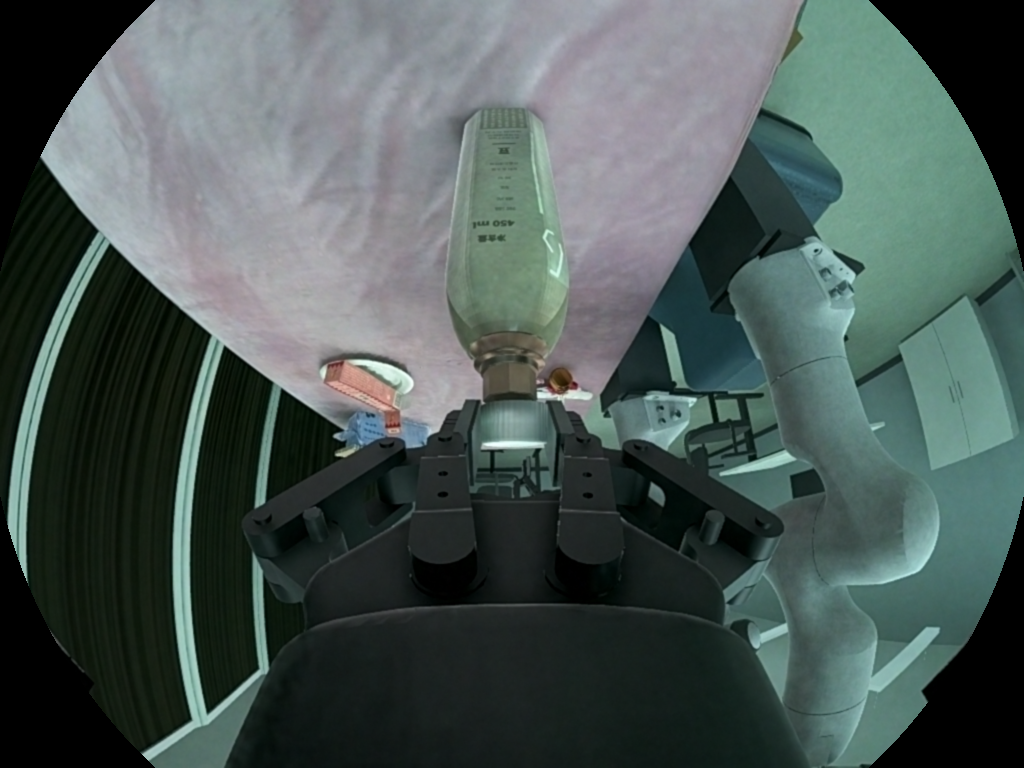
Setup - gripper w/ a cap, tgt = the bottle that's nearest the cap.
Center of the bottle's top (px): (510, 400)
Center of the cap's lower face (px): (514, 406)
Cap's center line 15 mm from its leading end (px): (514, 441)
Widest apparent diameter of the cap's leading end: 67 px
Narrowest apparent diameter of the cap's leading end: 12 px
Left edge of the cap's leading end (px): (480, 406)
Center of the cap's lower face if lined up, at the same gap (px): (510, 406)
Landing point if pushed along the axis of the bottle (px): (514, 400)

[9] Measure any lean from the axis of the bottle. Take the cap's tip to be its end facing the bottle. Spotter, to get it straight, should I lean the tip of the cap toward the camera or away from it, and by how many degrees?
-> Away from the camera, 8.7°
